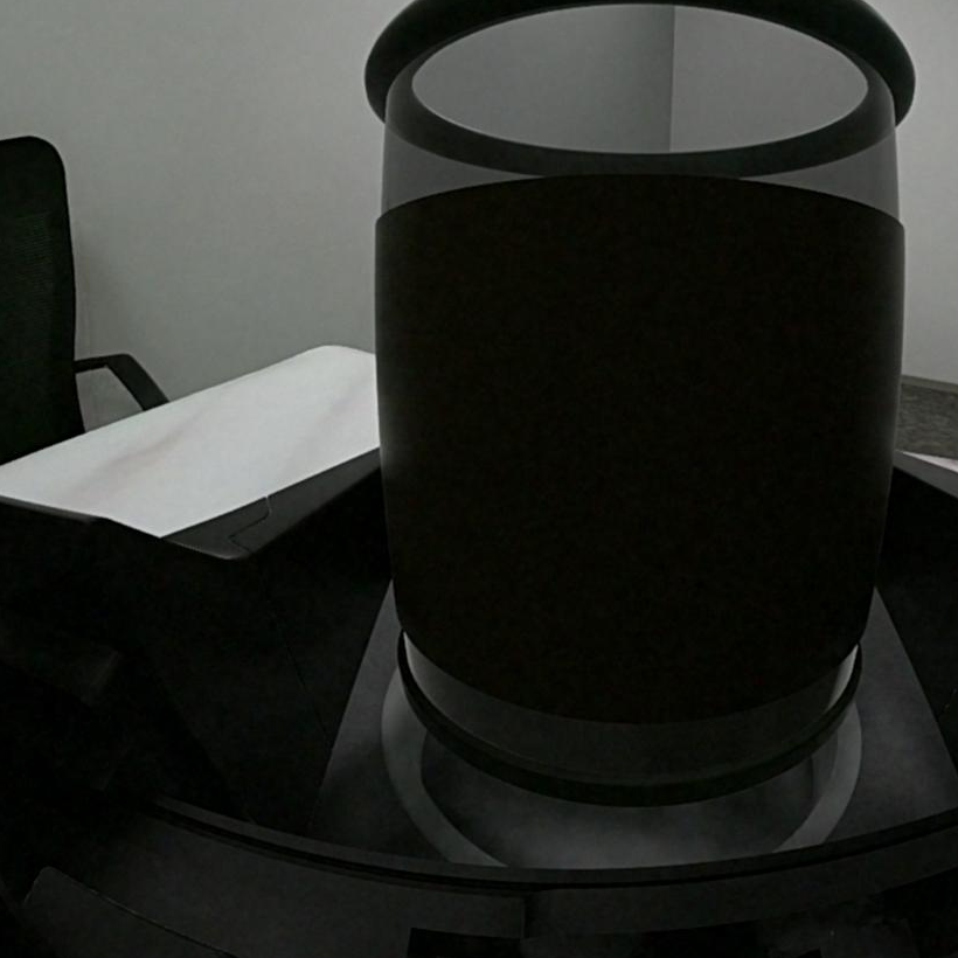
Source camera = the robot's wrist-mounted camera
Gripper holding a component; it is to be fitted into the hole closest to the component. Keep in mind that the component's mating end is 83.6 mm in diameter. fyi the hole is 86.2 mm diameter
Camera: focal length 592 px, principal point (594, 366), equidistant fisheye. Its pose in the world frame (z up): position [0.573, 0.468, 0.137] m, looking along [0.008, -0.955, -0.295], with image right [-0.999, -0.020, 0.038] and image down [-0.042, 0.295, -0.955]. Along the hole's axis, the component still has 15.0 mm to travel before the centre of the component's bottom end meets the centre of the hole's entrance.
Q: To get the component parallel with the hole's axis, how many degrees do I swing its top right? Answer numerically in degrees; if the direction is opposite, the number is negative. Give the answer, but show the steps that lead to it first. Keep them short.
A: Lower end at (630, 649)
50 mm back along its center line: (638, 380)
If it were straight, that would be at (652, 397)
The difference has a component of 16.6 px left
At about 6.44 px/mm, that's 16.6 / 6.44 = 2.6 mm
Its top leans asin(2.6 / 50) = 3° that way, so its lower end points right
Final answer: 3

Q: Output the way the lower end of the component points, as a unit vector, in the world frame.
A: [-0.03, 0.22, -0.97]

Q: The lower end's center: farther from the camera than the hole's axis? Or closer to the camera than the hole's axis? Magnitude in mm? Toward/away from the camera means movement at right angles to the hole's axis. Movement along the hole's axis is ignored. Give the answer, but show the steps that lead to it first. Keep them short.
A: Lower end at (630, 649), hole at (625, 701)
Gap along the axis ≈ 15.0 mm
Pushed straight in, it lands at (624, 700)
Its miss has a component of 1.1 px farther from the camera
Scale that way ≈ 3.61 px/mm
Offset = 1.1 / 3.61 = 0.3 mm
Final answer: Farther, 0.3 mm

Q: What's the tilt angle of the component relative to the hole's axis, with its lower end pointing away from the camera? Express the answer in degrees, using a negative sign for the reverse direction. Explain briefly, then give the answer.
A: If it were straight, the component would be seen about 46° from end-on
It's seen about 59° from end-on
Its top leans 59 - 46 = 13° farther from the camera, so its lower end points closer to the camera
Final answer: -13

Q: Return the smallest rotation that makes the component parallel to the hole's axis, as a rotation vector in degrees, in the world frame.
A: [-13, -2, 0]

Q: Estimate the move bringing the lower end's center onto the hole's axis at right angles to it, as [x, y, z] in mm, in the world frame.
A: [-0.2, 0.3, 0.0]
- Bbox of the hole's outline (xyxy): [407, 576, 837, 895]
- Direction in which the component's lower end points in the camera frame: [-0.01, 1.00, 0.07]
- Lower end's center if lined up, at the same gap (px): (631, 650)
